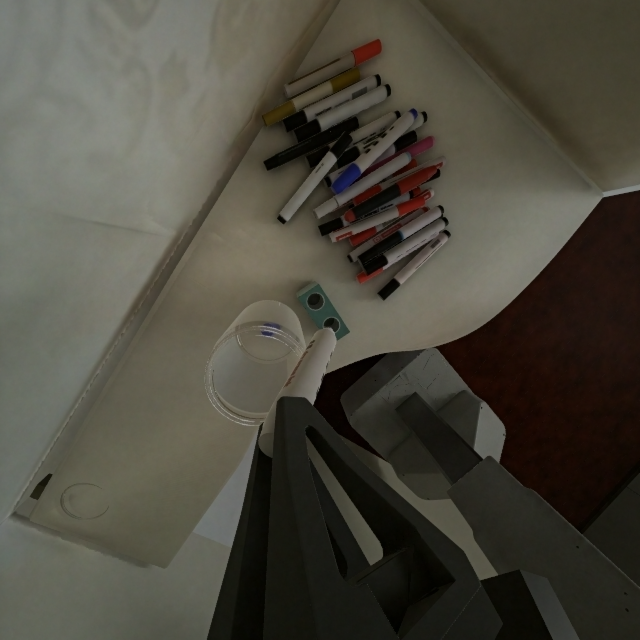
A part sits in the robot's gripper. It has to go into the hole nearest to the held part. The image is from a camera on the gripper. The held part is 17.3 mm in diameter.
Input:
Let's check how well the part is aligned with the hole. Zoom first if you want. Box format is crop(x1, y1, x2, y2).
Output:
crop(290, 280, 400, 390)
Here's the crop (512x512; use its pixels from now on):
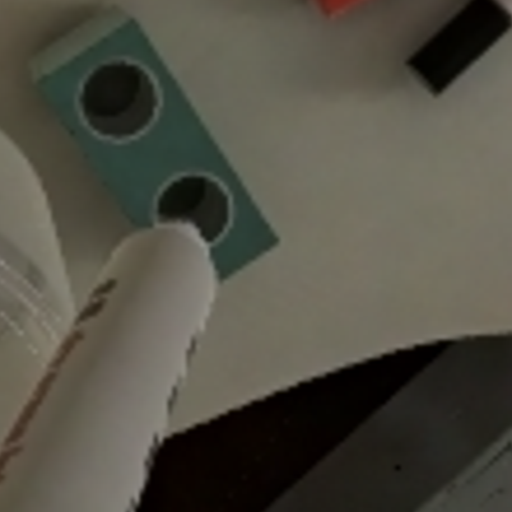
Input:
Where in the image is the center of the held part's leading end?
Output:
[188, 224]
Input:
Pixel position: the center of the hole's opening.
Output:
[118, 100]
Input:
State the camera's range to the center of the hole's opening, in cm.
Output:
35.8 cm
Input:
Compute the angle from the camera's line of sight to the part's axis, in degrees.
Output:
23°
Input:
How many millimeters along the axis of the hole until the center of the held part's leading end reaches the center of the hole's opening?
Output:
Can't tell exactly when looking along the axis: roughly 116 to 152 mm. A side view would help.
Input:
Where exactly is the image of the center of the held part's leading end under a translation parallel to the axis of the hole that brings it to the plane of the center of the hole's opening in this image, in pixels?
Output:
[105, 103]
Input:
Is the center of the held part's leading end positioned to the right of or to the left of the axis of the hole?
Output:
Left
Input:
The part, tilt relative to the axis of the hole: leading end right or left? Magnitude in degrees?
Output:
Right, 19°
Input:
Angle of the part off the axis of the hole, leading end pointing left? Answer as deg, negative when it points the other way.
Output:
-19
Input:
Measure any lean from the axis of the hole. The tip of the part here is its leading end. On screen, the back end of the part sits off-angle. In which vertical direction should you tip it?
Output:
Up
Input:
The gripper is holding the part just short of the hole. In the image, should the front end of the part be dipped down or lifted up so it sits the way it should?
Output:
down
